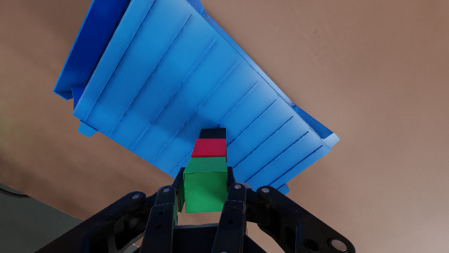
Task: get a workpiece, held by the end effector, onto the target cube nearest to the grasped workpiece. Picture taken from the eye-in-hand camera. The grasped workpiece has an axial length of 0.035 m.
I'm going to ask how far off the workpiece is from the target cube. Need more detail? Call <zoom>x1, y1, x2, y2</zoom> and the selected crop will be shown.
<zoom>150, 110, 250, 210</zoom>
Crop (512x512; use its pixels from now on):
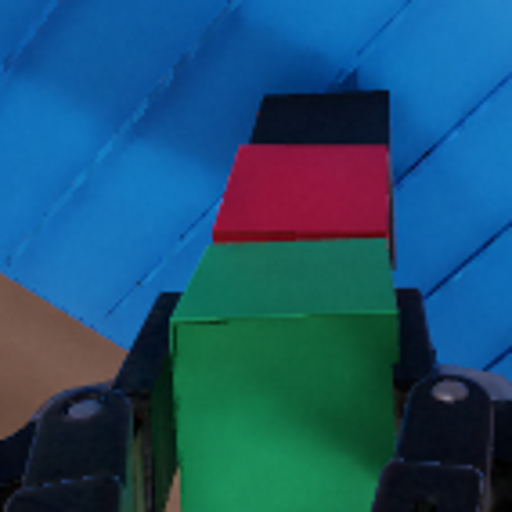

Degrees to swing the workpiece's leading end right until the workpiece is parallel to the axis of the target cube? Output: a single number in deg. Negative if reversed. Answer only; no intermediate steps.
0

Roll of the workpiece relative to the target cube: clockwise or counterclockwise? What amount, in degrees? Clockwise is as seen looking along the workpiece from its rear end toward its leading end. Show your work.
Across its leading end, its midline runs from [211, 328] to [388, 321]
Matched to the target cube, that would run from [211, 327] to [388, 322]
So it's rolled about 1° counterclockwise
Final answer: 1° counterclockwise

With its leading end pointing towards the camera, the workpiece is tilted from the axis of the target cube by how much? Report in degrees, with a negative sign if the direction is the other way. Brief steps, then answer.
Leading end at [300, 325]
30 mm back along its center line: [290, 404]
If it were straight, that would be at [284, 449]
The difference has a component of 39.0 px closer to the camera
At about 4.42 px/mm, that's 39.0 / 4.42 = 8.8 mm
Its rear end leans asin(8.8 / 30) = 17° that way, so its leading end points farther from the camera
Final answer: -17

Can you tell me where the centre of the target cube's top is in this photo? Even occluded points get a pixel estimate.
[303, 302]

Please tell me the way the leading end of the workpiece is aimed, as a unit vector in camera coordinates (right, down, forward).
[-0.04, -0.14, 0.99]

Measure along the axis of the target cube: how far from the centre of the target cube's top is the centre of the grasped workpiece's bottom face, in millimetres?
6.9 mm

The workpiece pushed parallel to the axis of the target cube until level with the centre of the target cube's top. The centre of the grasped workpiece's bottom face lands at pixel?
[303, 302]
